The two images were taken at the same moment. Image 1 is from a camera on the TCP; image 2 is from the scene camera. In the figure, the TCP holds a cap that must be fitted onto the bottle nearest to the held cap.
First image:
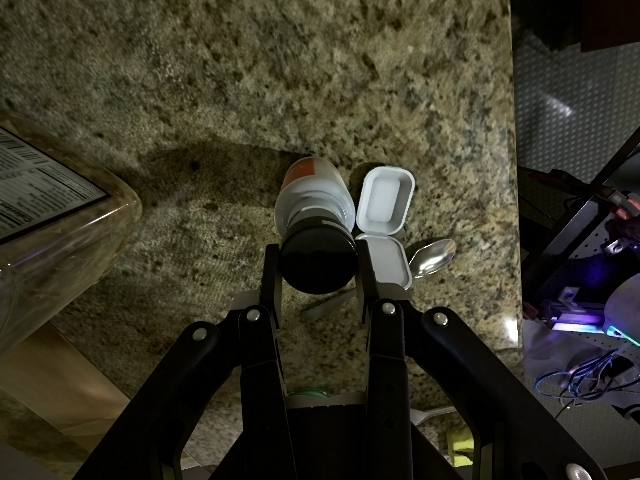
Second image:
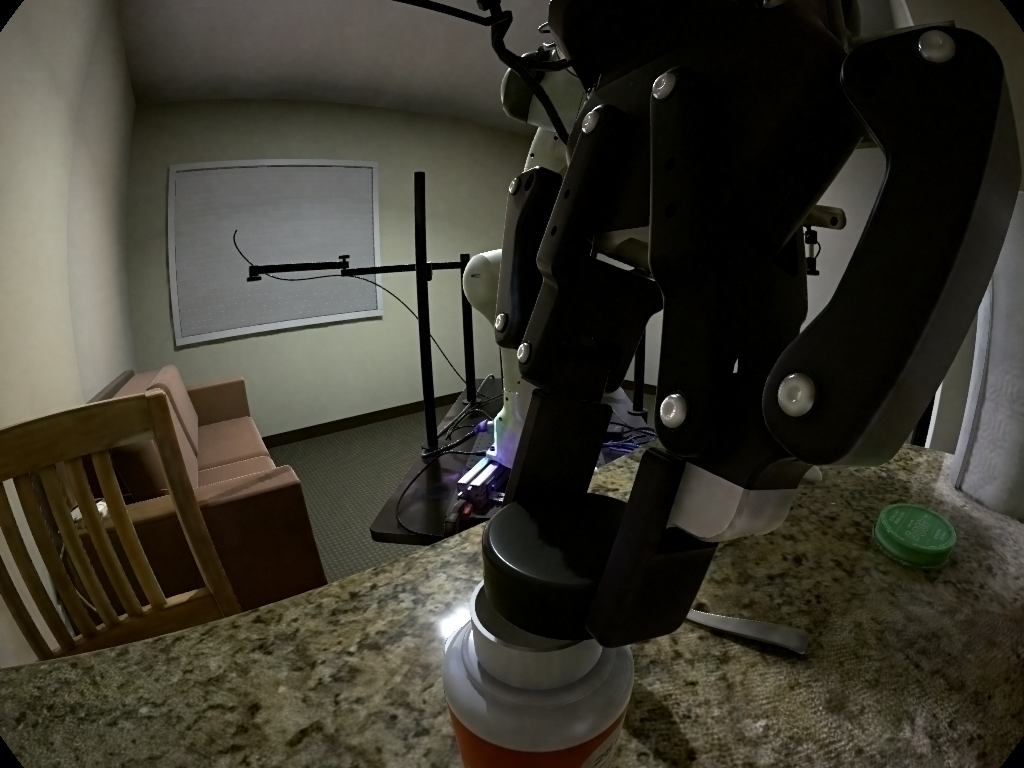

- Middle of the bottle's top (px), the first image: (315, 233)
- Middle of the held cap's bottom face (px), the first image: (317, 249)
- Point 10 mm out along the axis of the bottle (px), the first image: (316, 241)
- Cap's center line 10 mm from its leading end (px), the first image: (318, 259)
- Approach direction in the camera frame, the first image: [-0.04, -0.43, 0.90]
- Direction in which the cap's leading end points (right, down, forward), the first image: [-0.04, -0.46, 0.89]
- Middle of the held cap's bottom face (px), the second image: (570, 580)
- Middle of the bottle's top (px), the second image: (538, 601)
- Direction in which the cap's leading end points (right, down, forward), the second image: [0.01, 0.97, 0.23]
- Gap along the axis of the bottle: 2.9 mm
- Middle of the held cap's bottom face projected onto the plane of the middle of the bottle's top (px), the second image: (569, 589)
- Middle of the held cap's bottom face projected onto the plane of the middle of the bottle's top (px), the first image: (317, 247)
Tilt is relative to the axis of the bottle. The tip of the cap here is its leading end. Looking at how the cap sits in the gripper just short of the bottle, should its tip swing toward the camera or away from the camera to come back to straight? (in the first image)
Its tip should swing 2° away from the camera.
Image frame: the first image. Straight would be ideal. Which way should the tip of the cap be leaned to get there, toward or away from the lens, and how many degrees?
Away from the lens, 2°
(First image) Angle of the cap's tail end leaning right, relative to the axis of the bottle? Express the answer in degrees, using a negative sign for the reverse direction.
0
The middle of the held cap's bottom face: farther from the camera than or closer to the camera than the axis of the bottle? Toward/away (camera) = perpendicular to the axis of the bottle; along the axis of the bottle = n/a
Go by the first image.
Farther
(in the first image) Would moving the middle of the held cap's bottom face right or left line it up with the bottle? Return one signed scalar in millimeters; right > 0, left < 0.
-0.4
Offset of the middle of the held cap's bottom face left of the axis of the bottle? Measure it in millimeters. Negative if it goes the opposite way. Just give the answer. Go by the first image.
-0.4
